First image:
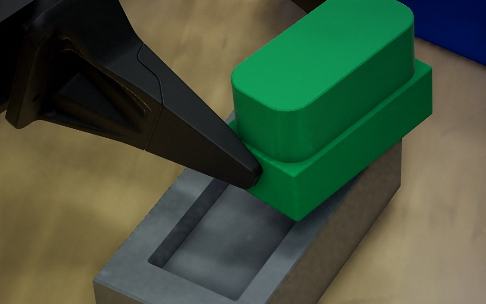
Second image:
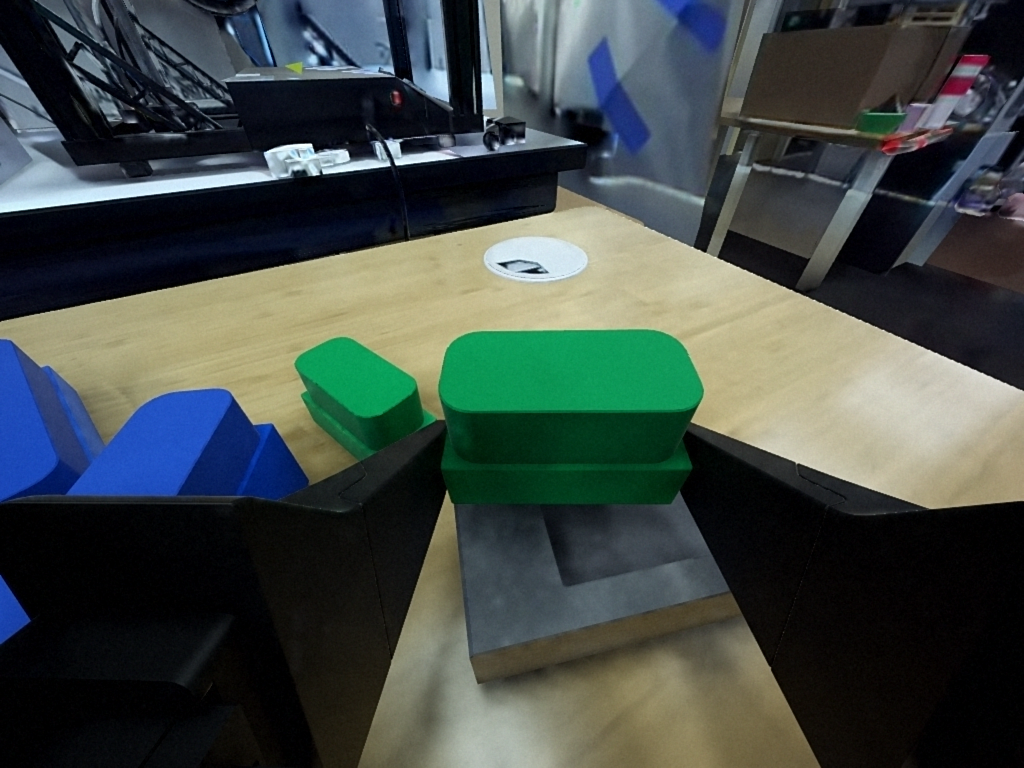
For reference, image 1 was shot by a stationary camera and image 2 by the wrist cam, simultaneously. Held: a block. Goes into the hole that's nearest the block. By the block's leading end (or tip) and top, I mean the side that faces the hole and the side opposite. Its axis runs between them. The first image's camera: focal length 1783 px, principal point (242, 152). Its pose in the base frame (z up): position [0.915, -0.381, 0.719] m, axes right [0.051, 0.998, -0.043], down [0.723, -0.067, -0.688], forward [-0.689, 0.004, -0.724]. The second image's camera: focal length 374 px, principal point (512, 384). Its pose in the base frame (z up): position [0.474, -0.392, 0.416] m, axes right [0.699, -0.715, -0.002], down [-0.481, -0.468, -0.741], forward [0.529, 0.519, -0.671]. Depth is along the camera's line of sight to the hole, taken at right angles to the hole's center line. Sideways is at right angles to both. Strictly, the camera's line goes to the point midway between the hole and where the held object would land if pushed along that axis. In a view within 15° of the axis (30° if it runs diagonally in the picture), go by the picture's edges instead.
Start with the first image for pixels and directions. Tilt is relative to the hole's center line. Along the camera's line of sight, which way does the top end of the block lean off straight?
Away from the camera

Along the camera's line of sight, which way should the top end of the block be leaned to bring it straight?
Toward the camera

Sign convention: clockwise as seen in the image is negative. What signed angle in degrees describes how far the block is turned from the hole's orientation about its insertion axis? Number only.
-13

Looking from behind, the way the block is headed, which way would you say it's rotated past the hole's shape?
Clockwise.

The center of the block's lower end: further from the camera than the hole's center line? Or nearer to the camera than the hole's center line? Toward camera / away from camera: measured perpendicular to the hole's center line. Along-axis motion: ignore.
further

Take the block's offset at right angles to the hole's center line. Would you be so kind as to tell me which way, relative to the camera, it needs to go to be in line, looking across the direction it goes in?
Toward the camera

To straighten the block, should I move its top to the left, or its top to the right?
Top to the right

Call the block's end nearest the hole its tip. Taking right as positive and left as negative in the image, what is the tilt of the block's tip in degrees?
2°

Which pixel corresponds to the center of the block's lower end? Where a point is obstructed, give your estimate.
(329, 144)

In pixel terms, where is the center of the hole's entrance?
(245, 211)

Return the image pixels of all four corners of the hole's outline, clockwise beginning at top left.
(253, 129), (340, 164), (236, 301), (146, 261)

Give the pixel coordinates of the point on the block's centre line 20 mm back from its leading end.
(326, 95)

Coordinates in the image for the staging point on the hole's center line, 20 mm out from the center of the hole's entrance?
(242, 167)

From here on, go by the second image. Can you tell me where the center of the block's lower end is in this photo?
(556, 457)

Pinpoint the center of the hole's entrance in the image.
(643, 512)

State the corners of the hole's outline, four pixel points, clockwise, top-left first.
(534, 487), (704, 456), (766, 541), (563, 587)

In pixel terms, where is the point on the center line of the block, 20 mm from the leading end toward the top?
(561, 417)

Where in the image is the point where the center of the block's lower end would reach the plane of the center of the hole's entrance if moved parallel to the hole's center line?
(553, 484)

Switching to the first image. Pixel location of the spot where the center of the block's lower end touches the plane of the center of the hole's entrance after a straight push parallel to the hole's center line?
(329, 177)
